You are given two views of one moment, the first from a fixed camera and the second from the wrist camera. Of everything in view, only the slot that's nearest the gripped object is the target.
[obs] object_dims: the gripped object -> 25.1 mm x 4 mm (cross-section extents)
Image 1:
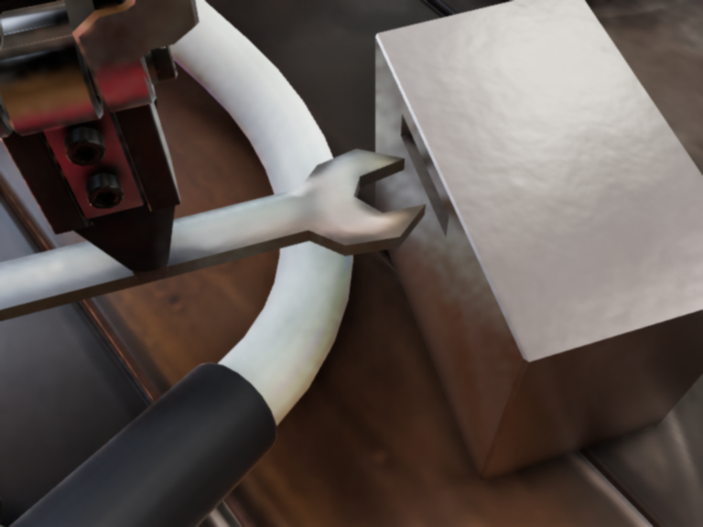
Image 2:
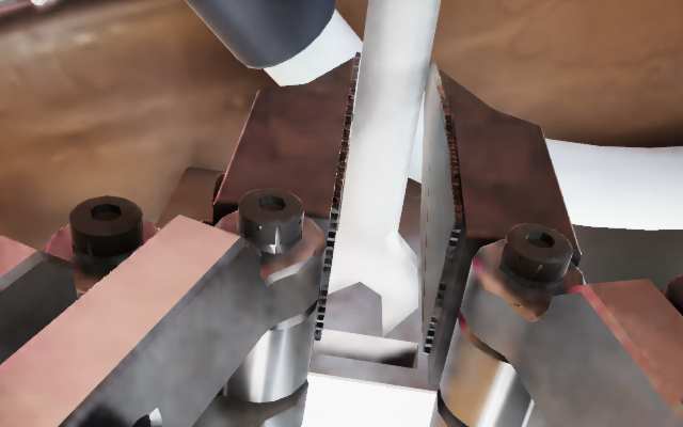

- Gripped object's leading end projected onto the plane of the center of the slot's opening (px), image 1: (422, 185)

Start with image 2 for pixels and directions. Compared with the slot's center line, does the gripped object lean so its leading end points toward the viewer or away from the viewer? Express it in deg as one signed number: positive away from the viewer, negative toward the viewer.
1
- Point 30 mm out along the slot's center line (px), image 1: (287, 210)

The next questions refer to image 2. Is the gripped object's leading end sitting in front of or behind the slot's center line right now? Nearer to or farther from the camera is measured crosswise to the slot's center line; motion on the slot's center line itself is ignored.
Behind

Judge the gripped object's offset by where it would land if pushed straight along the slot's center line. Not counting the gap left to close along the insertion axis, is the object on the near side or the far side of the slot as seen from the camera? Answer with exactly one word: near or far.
far
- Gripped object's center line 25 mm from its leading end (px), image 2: (368, 230)
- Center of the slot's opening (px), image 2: (348, 345)
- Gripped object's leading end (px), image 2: (351, 326)
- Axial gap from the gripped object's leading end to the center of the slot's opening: 1.6 mm
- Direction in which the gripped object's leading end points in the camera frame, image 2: [-0.12, 0.82, 0.56]
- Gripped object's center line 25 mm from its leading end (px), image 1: (304, 214)

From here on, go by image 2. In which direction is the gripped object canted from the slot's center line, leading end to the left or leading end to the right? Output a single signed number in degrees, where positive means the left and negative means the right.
1

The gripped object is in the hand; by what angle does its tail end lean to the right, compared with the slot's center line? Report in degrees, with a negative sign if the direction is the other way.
1
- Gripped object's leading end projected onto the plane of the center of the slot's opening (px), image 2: (350, 332)
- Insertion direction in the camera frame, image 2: [-0.11, 0.83, 0.54]
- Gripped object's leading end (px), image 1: (415, 187)
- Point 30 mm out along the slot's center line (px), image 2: (367, 224)
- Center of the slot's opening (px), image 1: (423, 174)

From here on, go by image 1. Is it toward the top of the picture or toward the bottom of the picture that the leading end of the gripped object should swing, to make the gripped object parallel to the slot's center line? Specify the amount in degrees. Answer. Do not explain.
1 degree up
